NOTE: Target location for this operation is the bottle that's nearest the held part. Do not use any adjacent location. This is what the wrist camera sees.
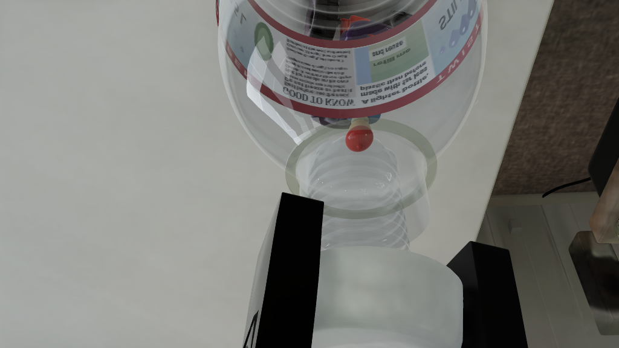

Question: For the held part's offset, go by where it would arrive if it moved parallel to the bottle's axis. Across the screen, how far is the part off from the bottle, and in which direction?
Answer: 1.0 mm to the right
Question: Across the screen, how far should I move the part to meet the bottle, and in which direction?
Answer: 1.0 mm to the left
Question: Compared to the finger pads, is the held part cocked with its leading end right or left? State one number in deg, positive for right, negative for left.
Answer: 0
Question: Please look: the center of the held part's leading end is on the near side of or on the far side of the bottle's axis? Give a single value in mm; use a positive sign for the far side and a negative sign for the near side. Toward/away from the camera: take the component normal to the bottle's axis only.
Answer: 6.9
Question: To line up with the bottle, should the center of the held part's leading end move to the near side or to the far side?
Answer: near side
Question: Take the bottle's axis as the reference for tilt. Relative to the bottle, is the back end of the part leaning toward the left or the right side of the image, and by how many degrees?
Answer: Toward the left side, 8 degrees
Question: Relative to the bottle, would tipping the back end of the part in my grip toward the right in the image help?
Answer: Yes
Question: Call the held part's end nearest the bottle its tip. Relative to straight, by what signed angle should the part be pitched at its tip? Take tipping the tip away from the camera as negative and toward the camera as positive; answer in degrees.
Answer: -7°
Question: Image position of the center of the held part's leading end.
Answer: x=376, y=281
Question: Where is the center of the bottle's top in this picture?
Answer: x=364, y=220
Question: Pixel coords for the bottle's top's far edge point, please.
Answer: x=368, y=255
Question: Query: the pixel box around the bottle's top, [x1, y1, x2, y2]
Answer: [299, 178, 431, 254]
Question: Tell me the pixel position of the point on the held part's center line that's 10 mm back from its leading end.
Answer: x=372, y=339
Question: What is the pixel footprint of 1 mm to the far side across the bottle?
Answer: 3.4
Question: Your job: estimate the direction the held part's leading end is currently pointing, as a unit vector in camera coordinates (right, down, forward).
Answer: [0.13, -0.83, 0.54]
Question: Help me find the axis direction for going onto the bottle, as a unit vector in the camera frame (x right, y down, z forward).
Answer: [0.00, -0.76, 0.65]
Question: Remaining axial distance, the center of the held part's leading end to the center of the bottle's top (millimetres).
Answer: 8.0 mm
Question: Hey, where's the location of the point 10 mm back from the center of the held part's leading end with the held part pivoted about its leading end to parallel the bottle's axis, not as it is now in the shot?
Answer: x=381, y=337
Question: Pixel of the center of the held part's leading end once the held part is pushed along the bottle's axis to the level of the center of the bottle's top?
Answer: x=372, y=241
